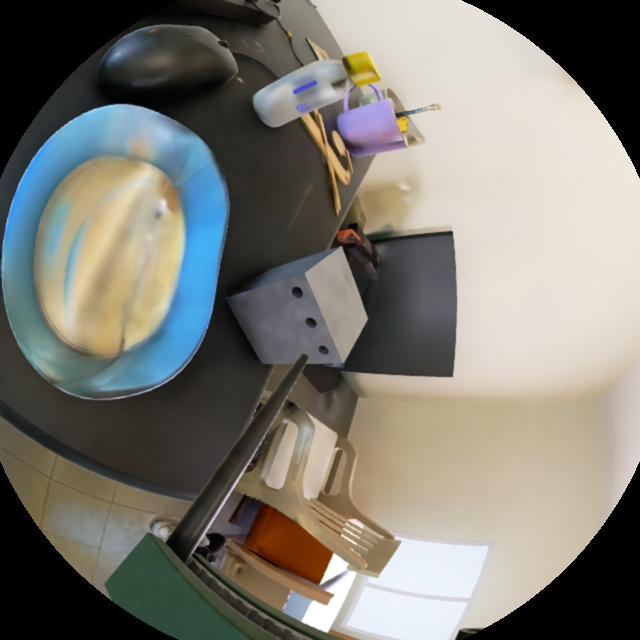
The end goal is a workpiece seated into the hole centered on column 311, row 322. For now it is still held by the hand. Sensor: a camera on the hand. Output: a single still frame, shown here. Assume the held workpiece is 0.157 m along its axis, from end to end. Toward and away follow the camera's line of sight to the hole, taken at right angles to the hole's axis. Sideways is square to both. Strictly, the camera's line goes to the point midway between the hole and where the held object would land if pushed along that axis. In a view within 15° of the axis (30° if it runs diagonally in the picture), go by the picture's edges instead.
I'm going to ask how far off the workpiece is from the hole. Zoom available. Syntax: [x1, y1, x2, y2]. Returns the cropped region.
[240, 290, 360, 410]
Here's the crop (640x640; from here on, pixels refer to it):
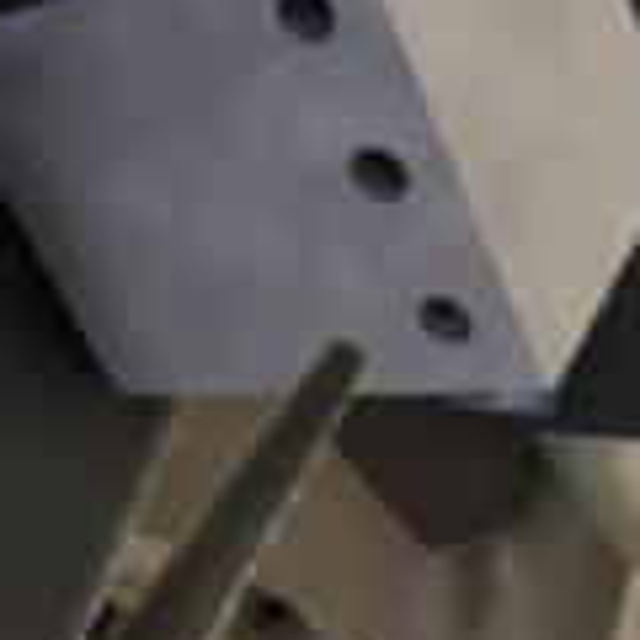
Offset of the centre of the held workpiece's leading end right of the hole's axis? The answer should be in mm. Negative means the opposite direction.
7.3
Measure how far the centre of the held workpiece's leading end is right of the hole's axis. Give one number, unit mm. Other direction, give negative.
7.3
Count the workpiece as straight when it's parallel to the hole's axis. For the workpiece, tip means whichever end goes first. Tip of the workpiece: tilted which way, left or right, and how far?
3° to the left
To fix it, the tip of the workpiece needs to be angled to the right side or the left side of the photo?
It needs to be angled to the right side.
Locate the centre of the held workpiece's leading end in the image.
(347, 351)
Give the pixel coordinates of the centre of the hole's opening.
(378, 175)
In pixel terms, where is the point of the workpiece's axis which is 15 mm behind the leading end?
(262, 484)
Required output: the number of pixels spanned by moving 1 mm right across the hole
11.1
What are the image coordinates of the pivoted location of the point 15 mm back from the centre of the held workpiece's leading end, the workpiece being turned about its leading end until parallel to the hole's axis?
(246, 482)
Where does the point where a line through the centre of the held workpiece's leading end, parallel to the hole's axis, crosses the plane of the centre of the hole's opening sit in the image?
(456, 208)
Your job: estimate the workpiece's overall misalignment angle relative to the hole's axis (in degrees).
5
